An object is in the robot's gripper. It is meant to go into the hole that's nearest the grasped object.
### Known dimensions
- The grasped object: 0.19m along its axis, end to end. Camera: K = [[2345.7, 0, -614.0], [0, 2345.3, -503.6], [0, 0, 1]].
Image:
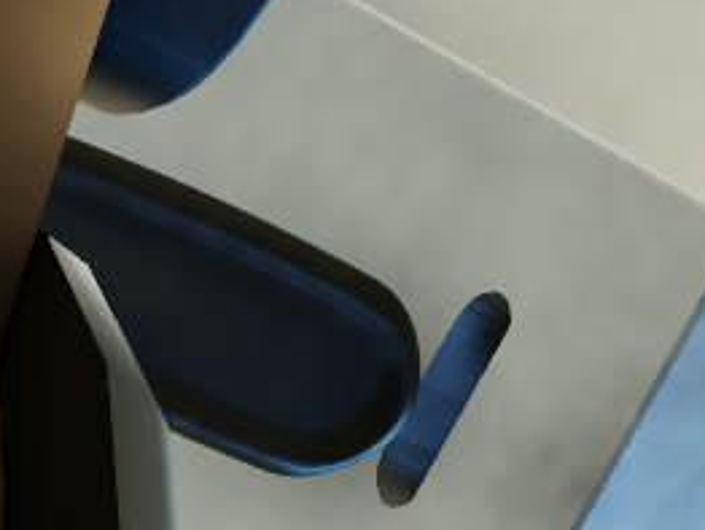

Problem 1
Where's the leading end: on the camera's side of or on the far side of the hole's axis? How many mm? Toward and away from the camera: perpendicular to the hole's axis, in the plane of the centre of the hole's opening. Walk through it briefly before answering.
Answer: Leading end at [401, 412], hole at [440, 396]
Gap along the axis ≈ 8.3 mm
Pushed straight in, it lands at [469, 444]
Its miss has a component of 44.5 px towards the camera
Scale that way ≈ 9.16 px/mm
Offset = 44.5 / 9.16 = 4.9 mm
=> camera's side, 4.9 mm
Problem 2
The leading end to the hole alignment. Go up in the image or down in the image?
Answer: up
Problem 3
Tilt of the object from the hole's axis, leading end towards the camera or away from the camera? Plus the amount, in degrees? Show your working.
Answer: If it were straight, the object would be seen about 45° from end-on
It's seen about 46° from end-on
Its rear end leans 46 - 45 = 1° away from the camera, so its leading end points towards the camera
=> towards, 1°
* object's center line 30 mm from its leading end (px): [139, 283]
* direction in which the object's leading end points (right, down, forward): [0.85, 0.46, 0.25]
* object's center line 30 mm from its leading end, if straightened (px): [140, 287]
